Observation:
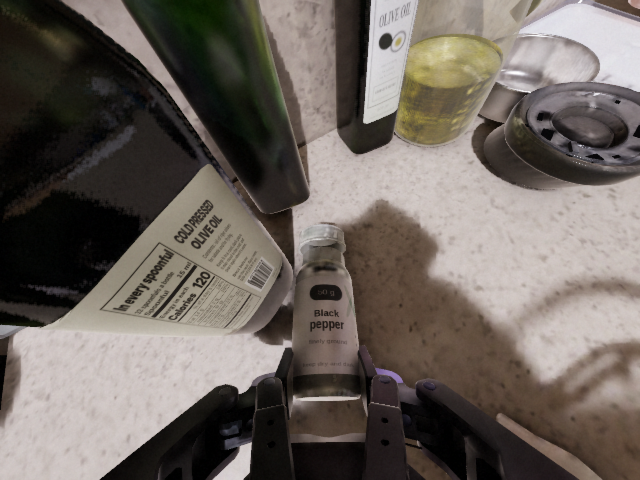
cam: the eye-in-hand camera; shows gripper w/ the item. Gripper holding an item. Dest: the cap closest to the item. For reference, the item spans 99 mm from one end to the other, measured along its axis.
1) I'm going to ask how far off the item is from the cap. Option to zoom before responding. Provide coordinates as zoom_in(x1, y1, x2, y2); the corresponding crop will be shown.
zoom_in(200, 170, 450, 420)
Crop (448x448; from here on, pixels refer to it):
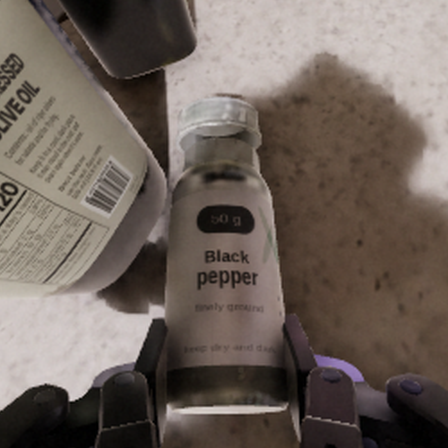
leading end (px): (220, 159)
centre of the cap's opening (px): (218, 143)
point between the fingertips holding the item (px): (226, 339)
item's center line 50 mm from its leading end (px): (223, 261)
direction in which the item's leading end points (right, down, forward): [-0.01, -0.77, 0.63]
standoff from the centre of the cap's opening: 0.8 cm
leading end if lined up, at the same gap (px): (219, 157)
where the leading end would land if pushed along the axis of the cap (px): (219, 145)
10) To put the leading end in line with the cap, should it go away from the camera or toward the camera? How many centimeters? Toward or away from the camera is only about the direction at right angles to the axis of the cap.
toward, 0.2 cm
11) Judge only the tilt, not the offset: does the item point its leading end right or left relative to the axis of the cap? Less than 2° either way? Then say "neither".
neither
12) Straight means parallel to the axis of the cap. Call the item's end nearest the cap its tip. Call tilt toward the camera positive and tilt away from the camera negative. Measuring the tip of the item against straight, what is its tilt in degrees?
-11°
